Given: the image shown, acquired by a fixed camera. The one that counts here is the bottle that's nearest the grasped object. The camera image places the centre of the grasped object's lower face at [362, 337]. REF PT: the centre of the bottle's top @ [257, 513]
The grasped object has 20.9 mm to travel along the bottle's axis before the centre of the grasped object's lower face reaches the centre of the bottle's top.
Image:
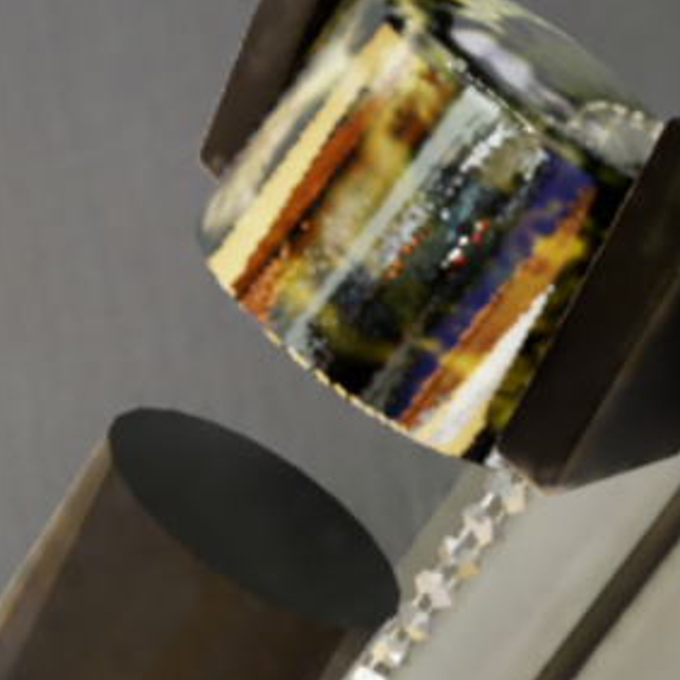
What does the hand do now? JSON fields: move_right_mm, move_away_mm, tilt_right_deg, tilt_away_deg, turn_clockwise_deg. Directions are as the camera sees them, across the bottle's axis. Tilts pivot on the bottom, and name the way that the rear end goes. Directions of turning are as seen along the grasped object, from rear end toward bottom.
{"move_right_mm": 1.0, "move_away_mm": -0.2, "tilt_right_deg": -3, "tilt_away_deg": -1, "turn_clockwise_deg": 0}
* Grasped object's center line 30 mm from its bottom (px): [556, 79]
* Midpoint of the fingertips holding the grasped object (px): [420, 317]
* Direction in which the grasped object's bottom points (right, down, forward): [-0.56, 0.73, 0.38]
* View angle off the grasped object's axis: 74°
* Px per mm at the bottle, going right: 10.2
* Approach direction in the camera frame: [-0.51, 0.76, 0.41]
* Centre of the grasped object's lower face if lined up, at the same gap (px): [370, 343]
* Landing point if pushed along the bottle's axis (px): [250, 507]
